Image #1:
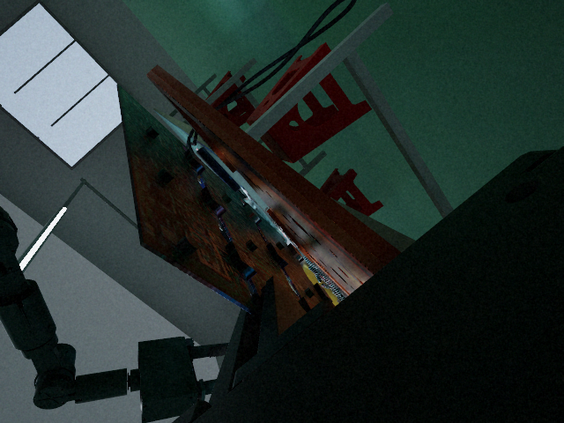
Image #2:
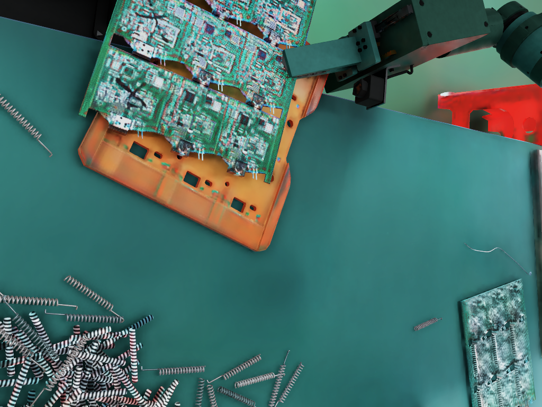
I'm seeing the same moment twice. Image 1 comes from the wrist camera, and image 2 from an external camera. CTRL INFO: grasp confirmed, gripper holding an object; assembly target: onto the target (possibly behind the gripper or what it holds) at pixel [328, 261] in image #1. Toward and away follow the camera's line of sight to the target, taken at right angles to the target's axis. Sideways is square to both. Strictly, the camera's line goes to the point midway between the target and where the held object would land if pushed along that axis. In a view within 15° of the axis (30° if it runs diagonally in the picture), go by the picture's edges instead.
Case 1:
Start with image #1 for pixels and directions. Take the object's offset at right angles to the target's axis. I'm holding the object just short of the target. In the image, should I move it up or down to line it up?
down
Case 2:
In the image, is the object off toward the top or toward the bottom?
Top
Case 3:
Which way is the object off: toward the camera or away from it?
Away from the camera, 11 mm.
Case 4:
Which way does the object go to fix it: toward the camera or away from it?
Toward the camera, 11 mm.
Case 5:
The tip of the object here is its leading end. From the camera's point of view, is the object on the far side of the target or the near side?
The far side
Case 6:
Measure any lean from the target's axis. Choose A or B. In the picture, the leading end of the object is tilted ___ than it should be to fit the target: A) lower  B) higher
A
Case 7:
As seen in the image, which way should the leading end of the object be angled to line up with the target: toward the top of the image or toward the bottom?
top
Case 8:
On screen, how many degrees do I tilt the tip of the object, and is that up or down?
3°, up
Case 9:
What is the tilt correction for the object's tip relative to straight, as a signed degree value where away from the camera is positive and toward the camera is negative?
+8°
